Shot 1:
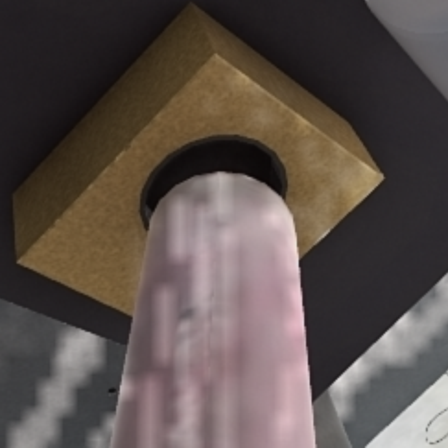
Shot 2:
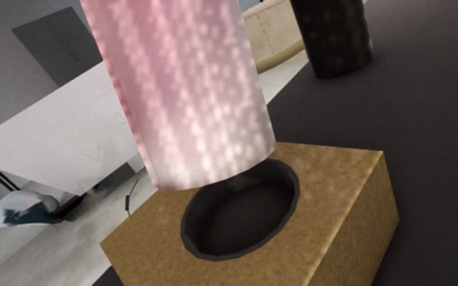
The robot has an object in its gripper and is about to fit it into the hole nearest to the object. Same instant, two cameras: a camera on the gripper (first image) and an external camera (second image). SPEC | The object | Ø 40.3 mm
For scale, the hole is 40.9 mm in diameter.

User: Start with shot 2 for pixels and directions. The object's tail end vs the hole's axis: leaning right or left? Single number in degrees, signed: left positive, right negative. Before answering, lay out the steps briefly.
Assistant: Leading end at (214, 159)
30 mm back along its center line: (183, 66)
If it were straight, that would be at (161, 75)
The difference has a component of 24.4 px right
At about 3.53 px/mm, that's 24.4 / 3.53 = 6.9 mm
Its tail end leans asin(6.9 / 30) = 13° that way, so its leading end points left
Final answer: -13
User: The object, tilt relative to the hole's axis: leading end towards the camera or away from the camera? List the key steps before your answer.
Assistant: If it were straight, the object would be seen about 63° from end-on
It's seen about 74° from end-on
Its tail end leans 74 - 63 = 11° away from the camera, so its leading end points towards the camera
Final answer: Towards
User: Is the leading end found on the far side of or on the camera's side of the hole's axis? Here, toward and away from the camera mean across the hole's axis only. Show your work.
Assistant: Shot 2: leading end at (214, 159), hole at (236, 200)
Shot 1: leading end at (222, 236), hole at (215, 197)
Let g be the gap along the axis, d the offset away from shot 2's camera, and s the offset to the right in shot 2
s ≈ 1.1 mm
In shot 2 it looks 14.9 mm out along the axis: 0.79 g + 0.61 d = 14.9
In shot 1 it looks -1.9 mm across the axis (right is positive): -0.99 d - 0.1 s = -1.9
Solving: g = 17.5 mm, d = 1.8 mm
Final answer: Far side
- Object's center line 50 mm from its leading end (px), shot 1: (217, 360)
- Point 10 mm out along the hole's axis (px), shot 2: (223, 180)
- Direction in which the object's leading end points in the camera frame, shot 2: [0.29, 0.93, 0.23]
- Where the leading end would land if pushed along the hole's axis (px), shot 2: (237, 196)
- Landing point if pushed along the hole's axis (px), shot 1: (208, 197)
